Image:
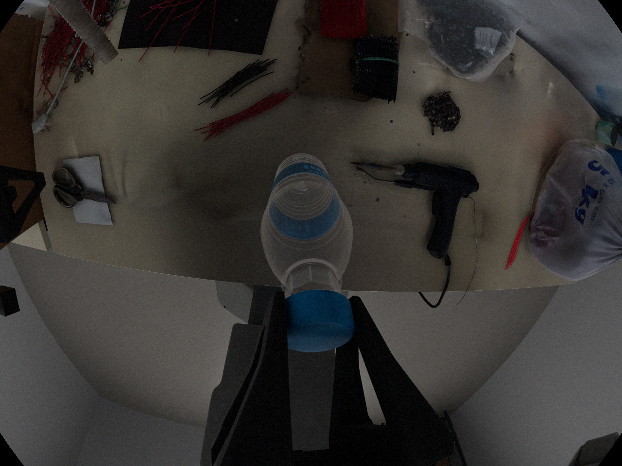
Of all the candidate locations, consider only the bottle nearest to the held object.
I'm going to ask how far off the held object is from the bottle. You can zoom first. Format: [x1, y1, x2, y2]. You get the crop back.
[250, 240, 380, 370]
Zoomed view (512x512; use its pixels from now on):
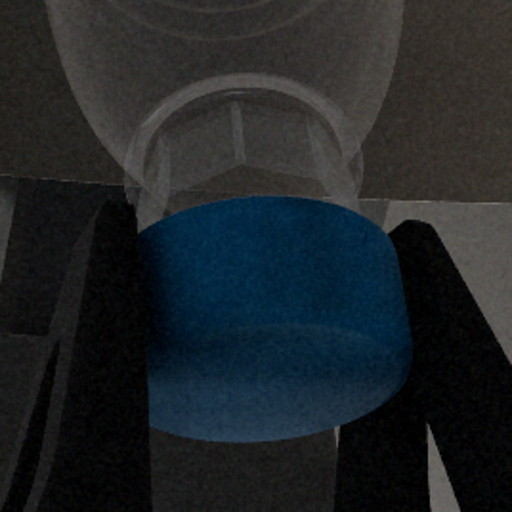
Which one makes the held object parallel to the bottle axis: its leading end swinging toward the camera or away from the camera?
away
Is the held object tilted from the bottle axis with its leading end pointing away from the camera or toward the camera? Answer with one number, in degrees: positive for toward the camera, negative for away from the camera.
13
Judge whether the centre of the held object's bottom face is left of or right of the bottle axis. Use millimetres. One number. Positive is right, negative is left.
-0.1
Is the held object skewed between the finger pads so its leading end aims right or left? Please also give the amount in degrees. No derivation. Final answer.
right, 1°
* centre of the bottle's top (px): [251, 242]
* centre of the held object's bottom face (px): [253, 278]
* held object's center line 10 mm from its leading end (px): [260, 355]
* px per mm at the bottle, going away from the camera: 6.1
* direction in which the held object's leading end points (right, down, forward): [-0.07, -0.65, 0.75]
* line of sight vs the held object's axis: 58°
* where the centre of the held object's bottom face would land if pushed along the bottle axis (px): [249, 237]
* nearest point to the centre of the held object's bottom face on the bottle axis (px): [255, 282]
